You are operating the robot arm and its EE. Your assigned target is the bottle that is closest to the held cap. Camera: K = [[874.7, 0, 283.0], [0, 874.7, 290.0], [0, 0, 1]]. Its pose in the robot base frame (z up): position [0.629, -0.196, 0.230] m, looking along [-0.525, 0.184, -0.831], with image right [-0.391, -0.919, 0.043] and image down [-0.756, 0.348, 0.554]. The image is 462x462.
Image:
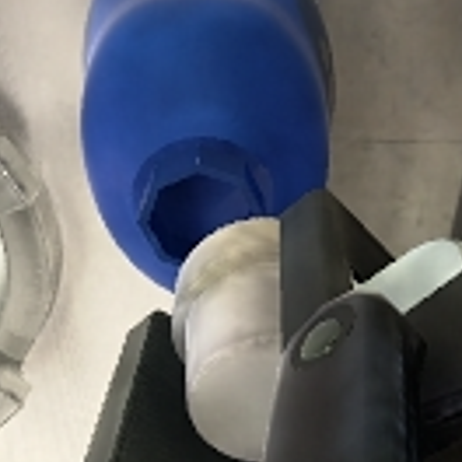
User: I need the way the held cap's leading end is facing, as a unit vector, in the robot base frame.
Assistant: [-0.02, 0.00, -1.00]
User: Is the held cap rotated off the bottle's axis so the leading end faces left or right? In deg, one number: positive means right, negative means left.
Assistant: 0
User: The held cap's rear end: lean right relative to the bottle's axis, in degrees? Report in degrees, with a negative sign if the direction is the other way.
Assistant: 0
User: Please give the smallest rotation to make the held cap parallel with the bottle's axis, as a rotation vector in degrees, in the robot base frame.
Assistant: [0, -1, 0]
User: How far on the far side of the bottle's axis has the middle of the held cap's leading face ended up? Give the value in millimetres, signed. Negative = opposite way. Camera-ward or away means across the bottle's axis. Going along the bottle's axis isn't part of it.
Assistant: 0.9
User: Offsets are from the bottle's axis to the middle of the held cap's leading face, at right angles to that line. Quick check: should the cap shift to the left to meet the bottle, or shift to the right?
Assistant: It should shift to the left.
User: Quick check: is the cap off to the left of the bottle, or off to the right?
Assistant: It's off to the right.
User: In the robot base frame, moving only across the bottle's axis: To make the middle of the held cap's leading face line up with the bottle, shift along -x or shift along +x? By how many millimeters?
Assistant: +x, 4.9 mm
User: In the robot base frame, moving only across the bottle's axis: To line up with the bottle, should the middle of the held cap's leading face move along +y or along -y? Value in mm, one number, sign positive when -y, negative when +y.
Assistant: -8.1
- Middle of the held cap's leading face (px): x=265, y=296
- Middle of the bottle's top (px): x=201, y=221
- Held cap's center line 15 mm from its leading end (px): x=268, y=362
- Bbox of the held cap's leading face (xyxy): [175, 216, 355, 366]
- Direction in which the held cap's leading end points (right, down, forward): [-0.04, -0.54, 0.84]
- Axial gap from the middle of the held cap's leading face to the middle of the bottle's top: 19.1 mm
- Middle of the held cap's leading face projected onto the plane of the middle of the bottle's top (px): x=262, y=227
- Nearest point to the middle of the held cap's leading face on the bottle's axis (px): x=196, y=290
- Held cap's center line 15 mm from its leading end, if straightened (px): x=268, y=364
